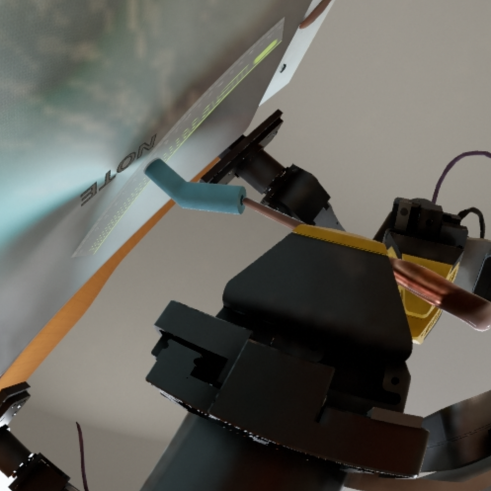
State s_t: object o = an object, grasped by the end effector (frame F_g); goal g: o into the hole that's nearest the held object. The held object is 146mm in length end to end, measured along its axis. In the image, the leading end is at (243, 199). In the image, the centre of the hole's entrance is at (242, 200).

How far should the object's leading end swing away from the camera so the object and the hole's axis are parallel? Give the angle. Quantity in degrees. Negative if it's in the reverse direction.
-17
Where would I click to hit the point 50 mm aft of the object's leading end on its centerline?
(318, 238)
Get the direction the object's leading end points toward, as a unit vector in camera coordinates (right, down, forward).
[-0.77, -0.39, 0.51]
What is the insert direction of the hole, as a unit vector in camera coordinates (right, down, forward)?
[-0.96, -0.09, 0.27]
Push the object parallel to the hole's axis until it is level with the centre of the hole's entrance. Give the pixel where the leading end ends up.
(241, 199)
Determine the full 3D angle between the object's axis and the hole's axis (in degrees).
24°
